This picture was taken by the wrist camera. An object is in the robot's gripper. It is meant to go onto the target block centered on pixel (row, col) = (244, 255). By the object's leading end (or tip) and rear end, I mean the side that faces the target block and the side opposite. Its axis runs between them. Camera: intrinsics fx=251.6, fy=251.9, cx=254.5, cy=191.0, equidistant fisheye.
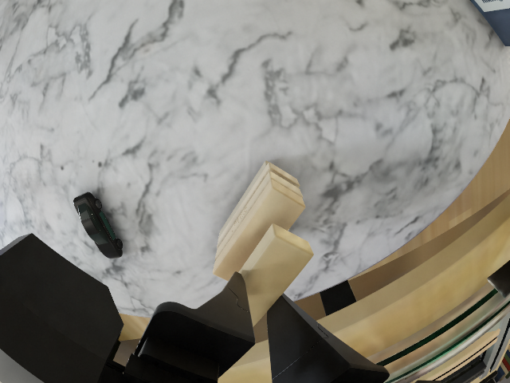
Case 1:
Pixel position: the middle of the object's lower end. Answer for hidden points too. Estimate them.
(255, 280)
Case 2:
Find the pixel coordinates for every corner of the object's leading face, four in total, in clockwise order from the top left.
(272, 222), (309, 241), (242, 324), (210, 311)
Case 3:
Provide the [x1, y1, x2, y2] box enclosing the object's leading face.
[210, 222, 309, 324]
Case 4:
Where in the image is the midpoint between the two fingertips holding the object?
(257, 286)
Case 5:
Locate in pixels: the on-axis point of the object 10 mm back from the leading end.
(256, 291)
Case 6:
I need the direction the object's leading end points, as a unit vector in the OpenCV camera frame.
[-0.03, -0.30, 0.95]
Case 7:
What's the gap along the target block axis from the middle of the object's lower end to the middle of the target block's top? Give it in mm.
14.9 mm
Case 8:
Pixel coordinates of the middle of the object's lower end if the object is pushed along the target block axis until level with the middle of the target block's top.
(255, 265)
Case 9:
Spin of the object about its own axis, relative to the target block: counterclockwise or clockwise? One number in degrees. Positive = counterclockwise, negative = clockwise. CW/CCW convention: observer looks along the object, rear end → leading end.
1
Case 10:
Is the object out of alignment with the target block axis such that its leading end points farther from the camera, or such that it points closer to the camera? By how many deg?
4° farther
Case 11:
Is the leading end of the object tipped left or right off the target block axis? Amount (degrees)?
2° left
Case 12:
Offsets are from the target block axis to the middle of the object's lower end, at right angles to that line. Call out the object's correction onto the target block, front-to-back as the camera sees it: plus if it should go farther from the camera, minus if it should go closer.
-16.8 mm
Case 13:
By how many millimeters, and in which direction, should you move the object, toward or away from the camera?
16.8 mm toward the camera
